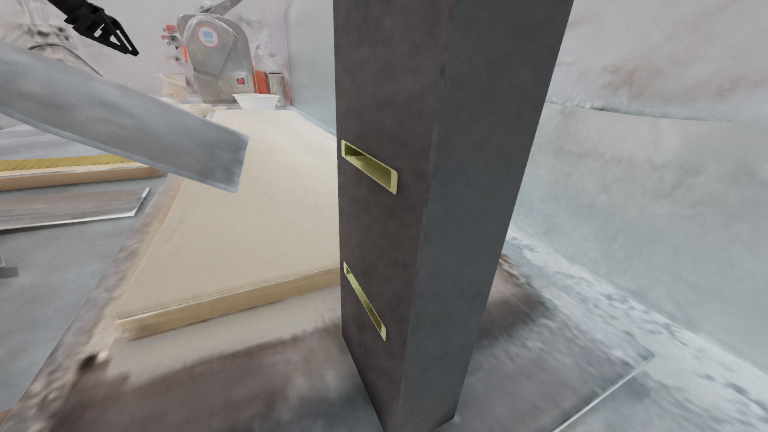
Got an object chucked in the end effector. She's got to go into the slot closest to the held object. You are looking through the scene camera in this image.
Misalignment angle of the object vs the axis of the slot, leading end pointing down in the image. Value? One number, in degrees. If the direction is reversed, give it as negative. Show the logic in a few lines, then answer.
Leading end at (245, 160)
30 mm back along its center line: (62, 92)
If it were straight, that would be at (69, 172)
The difference has a component of 81.0 px up in the image
At about 6.0 px/mm, that's 81.0 / 6.0 = 13.5 mm
Its rear end leans asin(13.5 / 30) = 27° that way, so its leading end points down in the image
Answer: 27

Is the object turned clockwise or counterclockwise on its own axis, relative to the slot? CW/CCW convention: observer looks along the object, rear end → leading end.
Clockwise

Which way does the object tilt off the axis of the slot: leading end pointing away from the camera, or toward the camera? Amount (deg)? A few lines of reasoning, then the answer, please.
If it were straight, the object would be seen about 90° from end-on
It's seen about 85° from end-on
Its rear end leans 90 - 85 = 5° toward the camera, so its leading end points away from the camera
Answer: Away, 5 degrees
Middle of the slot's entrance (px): (363, 162)
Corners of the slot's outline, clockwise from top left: (344, 142), (391, 170), (390, 189), (344, 156)
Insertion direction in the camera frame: [0.89, -0.16, 0.42]
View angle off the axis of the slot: 68 degrees
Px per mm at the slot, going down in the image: 3.6
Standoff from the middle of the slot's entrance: 30.0 mm
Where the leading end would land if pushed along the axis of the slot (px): (363, 152)
